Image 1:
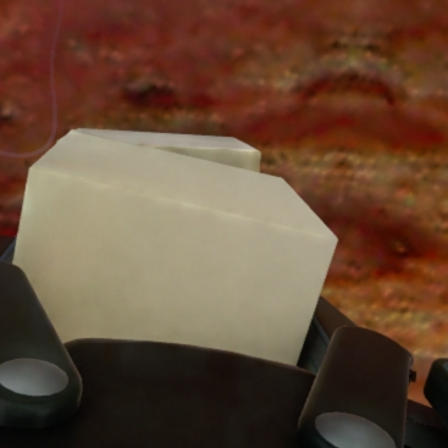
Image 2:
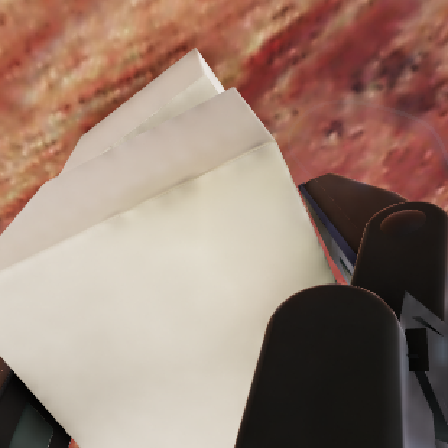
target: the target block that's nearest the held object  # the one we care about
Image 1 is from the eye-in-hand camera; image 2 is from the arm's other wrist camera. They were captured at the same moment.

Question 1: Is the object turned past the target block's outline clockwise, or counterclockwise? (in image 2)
clockwise
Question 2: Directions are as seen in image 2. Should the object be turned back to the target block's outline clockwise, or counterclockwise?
counterclockwise
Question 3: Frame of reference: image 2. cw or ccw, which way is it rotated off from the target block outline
cw
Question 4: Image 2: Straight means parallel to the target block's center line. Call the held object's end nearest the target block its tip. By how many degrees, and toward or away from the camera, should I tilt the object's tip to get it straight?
4 degrees, toward the camera.
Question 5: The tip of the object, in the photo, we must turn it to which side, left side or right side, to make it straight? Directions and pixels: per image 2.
left
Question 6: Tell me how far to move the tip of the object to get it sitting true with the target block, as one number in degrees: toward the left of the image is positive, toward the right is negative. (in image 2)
2°
